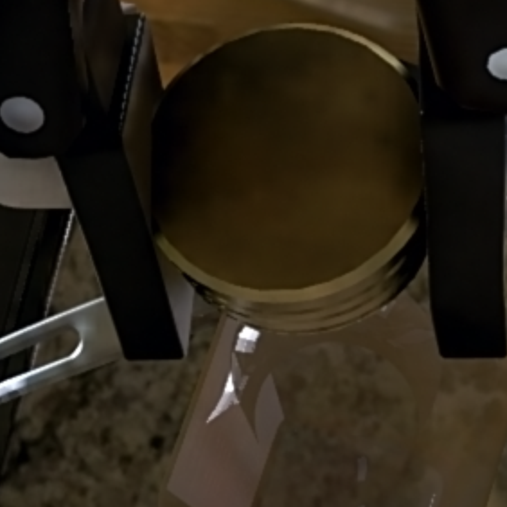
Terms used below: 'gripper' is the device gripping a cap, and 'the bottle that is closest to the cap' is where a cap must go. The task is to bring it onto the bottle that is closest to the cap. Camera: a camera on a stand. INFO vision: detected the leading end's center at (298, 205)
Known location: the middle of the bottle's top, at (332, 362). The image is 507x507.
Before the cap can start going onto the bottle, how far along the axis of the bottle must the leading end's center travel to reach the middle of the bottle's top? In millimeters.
Can't tell exactly when looking along the axis: roughly 11 to 27 mm. A look from the side would help.

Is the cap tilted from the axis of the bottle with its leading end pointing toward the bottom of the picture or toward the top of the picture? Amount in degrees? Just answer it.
0°

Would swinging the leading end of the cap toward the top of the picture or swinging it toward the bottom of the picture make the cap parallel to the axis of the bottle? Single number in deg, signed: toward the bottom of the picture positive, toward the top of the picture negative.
0
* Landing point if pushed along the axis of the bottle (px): (302, 239)
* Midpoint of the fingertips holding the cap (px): (308, 295)
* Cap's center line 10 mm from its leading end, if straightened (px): (294, 175)
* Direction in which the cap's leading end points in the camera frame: [0.35, 0.27, 0.90]

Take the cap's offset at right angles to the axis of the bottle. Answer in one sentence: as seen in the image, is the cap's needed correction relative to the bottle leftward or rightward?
Its needed correction is rightward.

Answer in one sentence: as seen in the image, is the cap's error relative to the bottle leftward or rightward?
Its error is leftward.

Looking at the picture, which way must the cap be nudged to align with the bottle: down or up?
Down

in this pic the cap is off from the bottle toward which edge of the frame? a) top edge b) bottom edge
a

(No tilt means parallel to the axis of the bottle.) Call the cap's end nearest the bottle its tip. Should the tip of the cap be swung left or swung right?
It should be swung left.

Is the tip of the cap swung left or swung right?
It's swung right.
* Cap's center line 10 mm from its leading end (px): (287, 176)
